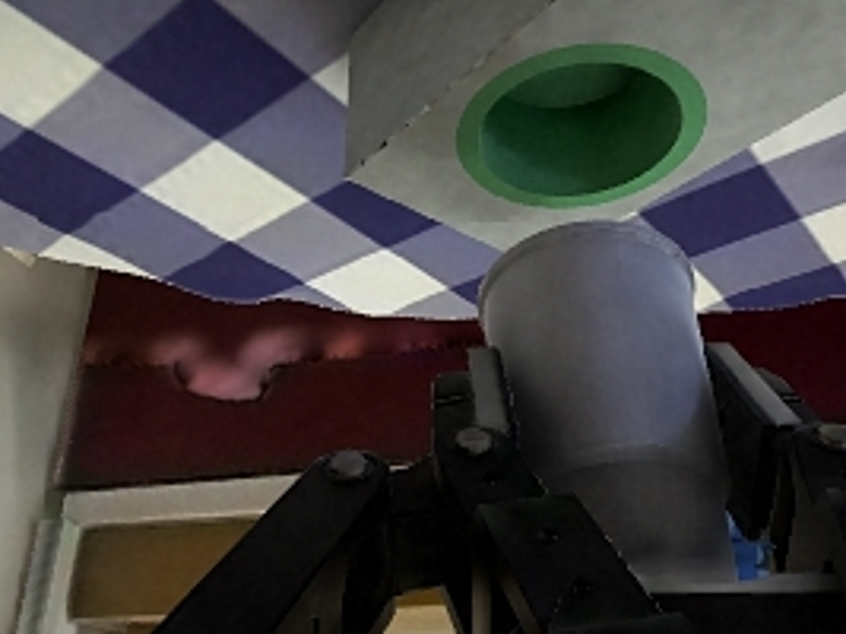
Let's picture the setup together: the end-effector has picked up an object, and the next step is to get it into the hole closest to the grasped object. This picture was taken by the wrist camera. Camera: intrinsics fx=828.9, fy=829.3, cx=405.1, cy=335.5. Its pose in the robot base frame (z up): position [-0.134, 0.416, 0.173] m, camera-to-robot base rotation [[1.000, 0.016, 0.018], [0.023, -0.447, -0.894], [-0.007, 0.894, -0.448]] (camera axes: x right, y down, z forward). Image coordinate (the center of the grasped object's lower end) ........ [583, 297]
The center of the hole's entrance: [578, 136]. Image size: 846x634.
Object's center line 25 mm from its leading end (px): [599, 393]
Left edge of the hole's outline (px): [479, 151]
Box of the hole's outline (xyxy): [478, 62, 682, 196]
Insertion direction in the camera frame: [0.01, -0.89, 0.45]
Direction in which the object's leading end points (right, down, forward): [0.01, -0.78, 0.63]
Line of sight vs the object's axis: 49°
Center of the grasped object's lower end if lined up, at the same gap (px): [594, 285]

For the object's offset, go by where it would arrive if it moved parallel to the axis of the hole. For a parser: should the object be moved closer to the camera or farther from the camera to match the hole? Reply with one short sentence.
It should be moved closer to the camera.

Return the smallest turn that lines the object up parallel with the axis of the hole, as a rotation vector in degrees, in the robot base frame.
[12, 1, 0]

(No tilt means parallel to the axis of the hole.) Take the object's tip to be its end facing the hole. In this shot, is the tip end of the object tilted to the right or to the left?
It's tilted to the left.

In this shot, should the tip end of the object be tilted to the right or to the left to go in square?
It should be tilted to the right.

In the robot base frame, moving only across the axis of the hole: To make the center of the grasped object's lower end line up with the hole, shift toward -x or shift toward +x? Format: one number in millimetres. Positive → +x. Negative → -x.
+1.3

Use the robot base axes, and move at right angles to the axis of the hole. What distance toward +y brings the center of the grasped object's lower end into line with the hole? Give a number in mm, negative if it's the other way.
+4.8

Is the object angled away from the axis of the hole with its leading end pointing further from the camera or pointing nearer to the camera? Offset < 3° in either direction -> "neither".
Further

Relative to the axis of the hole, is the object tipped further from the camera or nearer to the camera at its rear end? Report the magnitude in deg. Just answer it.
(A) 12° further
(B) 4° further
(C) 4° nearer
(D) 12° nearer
D
